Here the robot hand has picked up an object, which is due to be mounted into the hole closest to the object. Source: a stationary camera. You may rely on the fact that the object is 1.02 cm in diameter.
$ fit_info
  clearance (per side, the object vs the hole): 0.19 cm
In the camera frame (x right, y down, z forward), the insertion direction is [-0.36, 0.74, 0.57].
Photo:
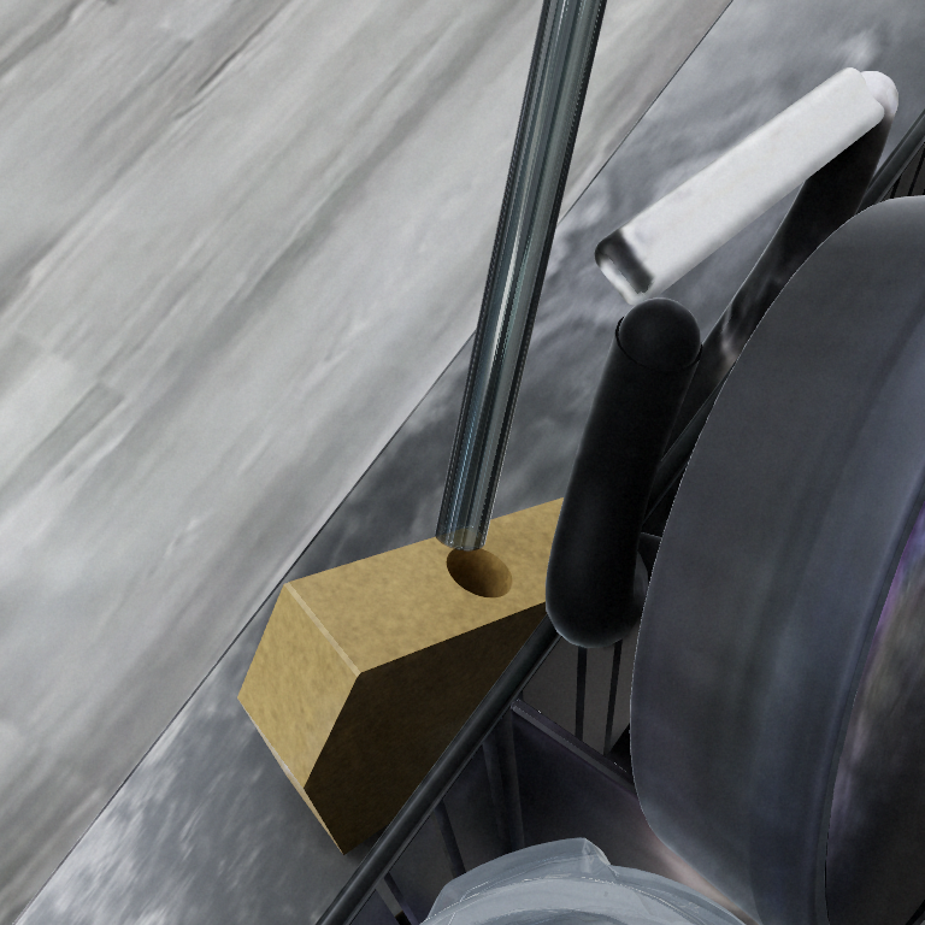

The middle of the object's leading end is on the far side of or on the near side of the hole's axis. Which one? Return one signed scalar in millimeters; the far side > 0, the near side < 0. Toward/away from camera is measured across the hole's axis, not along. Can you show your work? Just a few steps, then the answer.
Leading end at (460, 537), hole at (479, 571)
Gap along the axis ≈ 2.6 mm
Pushed straight in, it lands at (455, 546)
Its miss has a component of 10.9 px to the far side
Scale that way ≈ 3.15 px/mm
Offset = 10.9 / 3.15 = 3.5 mm
=> 3.5
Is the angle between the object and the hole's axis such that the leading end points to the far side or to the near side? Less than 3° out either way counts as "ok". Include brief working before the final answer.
If it were straight, the object would be seen about 52° from end-on
It's seen about 60° from end-on
Its rear end leans 60 - 52 = 8° to the far side, so its leading end points to the near side
=> Near side
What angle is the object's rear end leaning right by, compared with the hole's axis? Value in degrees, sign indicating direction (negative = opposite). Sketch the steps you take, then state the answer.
Leading end at (460, 537)
50 mm back along its center line: (510, 301)
If it were straight, that would be at (562, 335)
The difference has a component of 62.9 px left
At about 5.61 px/mm, that's 62.9 / 5.61 = 11.2 mm
Its rear end leans asin(11.2 / 50) = 13° that way, so its leading end points right
=> -13
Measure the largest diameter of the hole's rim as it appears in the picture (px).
71 px
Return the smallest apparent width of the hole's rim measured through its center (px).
44 px
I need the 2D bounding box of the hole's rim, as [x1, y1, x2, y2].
[446, 546, 512, 597]
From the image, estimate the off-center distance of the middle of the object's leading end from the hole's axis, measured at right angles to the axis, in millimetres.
7.4 mm
